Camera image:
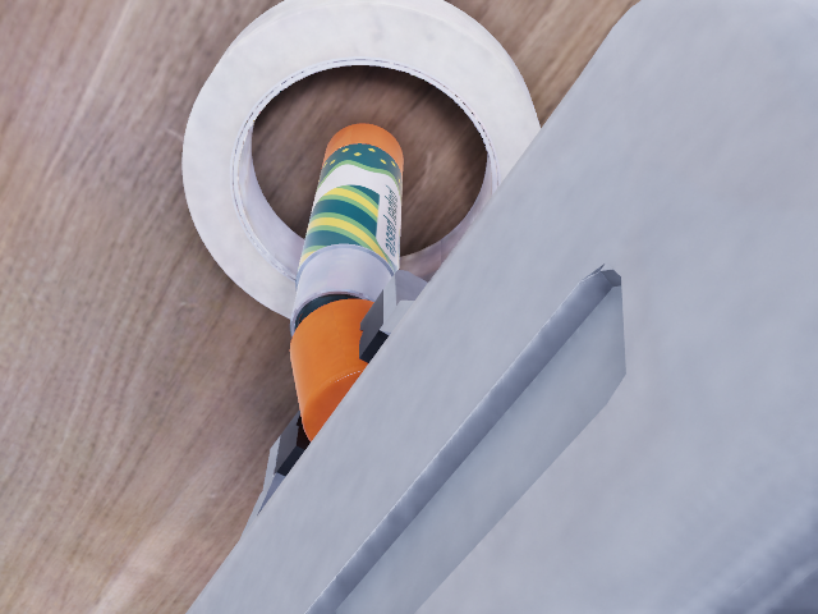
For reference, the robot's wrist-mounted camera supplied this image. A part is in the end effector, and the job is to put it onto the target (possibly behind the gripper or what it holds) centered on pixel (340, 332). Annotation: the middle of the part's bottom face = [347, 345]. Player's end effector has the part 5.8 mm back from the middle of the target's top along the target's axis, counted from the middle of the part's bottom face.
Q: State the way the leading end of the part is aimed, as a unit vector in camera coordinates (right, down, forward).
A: [-0.23, -0.57, 0.79]
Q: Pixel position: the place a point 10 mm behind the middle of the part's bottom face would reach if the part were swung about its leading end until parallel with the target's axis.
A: [344, 373]
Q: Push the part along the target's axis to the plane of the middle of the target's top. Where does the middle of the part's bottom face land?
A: [349, 330]
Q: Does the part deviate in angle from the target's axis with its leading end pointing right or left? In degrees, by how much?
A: left, 13.7°
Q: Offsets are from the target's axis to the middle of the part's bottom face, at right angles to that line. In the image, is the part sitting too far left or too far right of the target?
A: Right
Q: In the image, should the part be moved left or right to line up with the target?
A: Left
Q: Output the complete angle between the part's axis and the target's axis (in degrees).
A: 13.8°
